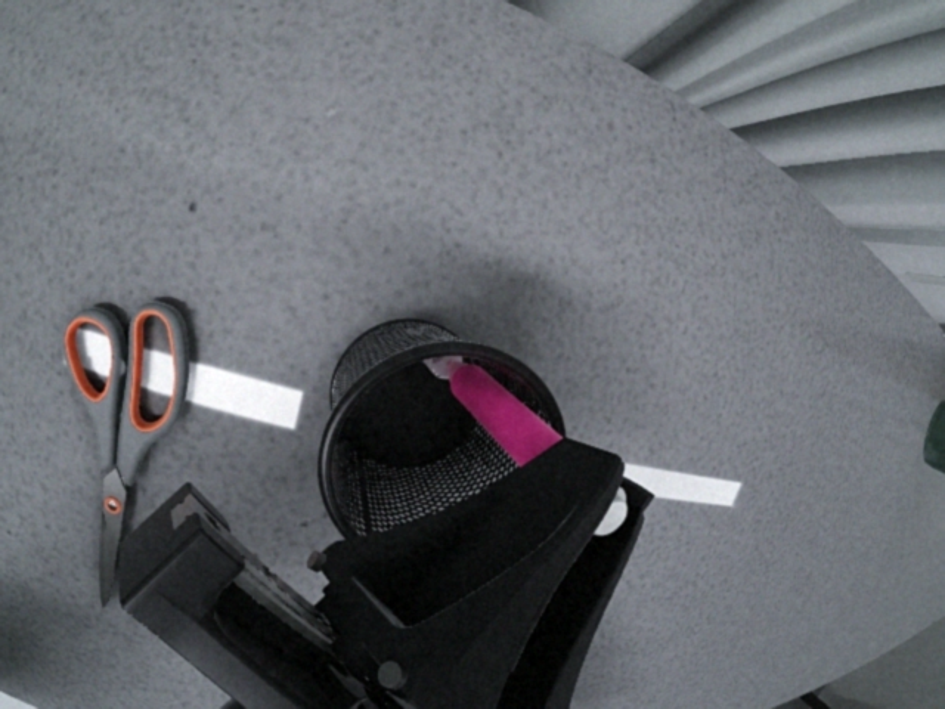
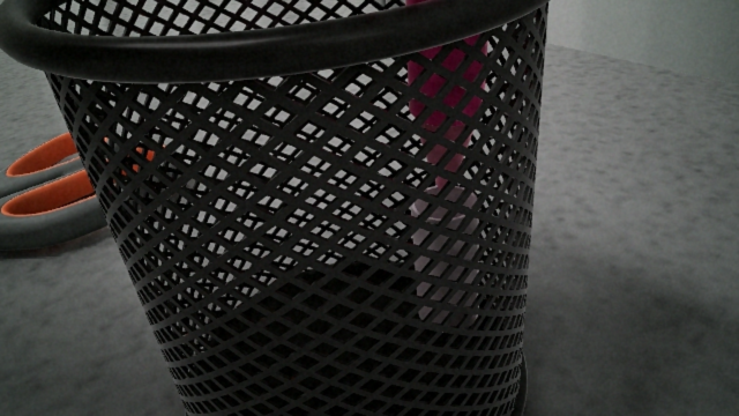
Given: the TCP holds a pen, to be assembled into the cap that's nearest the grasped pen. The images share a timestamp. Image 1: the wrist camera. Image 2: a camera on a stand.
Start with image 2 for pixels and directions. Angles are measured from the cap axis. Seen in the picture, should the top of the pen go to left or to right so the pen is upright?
left

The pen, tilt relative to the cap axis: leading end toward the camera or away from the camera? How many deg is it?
Away, 10°

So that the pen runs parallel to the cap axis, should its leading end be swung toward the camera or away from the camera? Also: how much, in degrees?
Toward, 10°

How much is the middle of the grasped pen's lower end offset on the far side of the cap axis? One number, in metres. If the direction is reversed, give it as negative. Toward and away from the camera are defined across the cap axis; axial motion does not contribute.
0.000
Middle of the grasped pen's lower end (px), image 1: [449, 363]
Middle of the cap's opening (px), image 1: [447, 362]
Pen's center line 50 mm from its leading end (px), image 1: [496, 409]
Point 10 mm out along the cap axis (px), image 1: [452, 366]
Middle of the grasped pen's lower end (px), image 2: [444, 187]
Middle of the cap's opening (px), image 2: [444, 202]
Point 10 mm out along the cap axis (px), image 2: [443, 165]
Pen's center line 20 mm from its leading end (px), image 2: [445, 116]
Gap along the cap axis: 0.004 m
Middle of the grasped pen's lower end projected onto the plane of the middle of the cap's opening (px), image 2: [444, 201]
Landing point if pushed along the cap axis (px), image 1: [447, 361]
